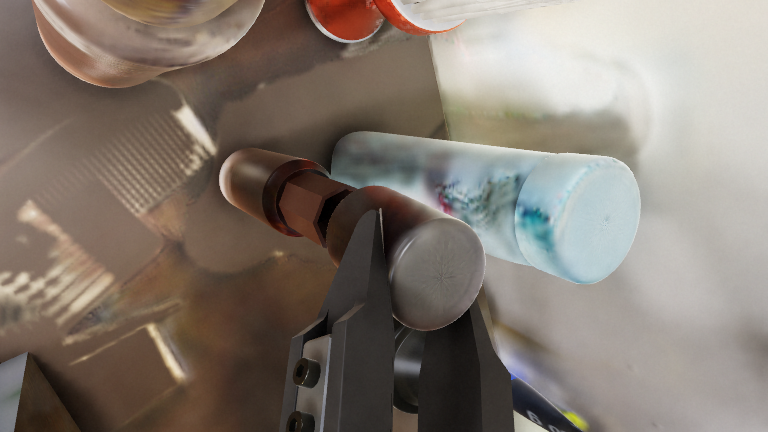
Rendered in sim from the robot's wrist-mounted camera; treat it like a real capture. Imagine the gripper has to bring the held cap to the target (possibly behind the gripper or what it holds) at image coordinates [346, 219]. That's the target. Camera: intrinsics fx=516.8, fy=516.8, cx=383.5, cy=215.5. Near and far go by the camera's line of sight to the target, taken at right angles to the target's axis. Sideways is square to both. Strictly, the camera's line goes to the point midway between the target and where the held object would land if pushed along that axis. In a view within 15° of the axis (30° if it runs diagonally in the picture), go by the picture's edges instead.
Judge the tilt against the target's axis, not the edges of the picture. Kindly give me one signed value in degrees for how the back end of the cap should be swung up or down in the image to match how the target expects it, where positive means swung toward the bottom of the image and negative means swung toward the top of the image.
-3.6°
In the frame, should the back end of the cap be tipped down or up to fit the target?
up
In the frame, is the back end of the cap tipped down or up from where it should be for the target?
down
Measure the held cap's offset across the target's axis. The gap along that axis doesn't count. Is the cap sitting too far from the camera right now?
No
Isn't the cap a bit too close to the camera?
Yes
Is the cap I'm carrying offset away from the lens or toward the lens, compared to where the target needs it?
It's offset toward the lens.
